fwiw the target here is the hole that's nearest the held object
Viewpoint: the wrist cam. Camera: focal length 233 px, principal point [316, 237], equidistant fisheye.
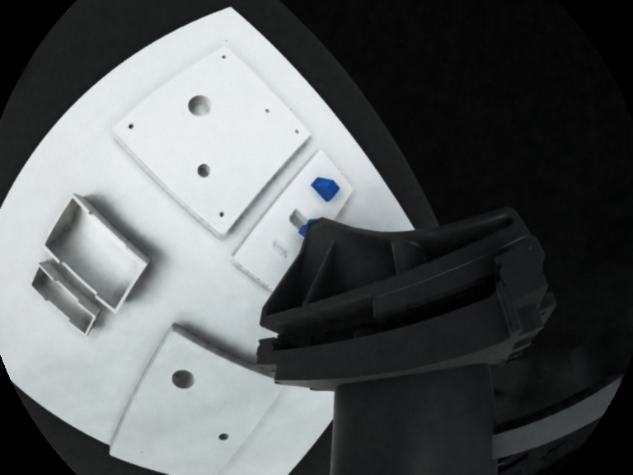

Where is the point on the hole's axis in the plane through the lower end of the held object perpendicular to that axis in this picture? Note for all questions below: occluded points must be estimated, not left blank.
[308, 221]
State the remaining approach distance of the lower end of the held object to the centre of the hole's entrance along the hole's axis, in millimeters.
11.6 mm
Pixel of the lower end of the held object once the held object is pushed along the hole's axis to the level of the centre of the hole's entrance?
[300, 233]
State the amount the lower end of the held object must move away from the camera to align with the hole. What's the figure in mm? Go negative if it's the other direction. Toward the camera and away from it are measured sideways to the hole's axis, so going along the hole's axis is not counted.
0.6
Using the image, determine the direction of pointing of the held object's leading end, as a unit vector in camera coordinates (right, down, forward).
[-0.63, -0.03, 0.78]
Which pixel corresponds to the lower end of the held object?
[308, 234]
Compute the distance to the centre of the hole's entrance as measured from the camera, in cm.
18.2 cm
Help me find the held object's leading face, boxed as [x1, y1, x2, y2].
[298, 225, 316, 243]
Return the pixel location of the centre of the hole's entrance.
[300, 221]
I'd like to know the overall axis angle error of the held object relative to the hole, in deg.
3.7°
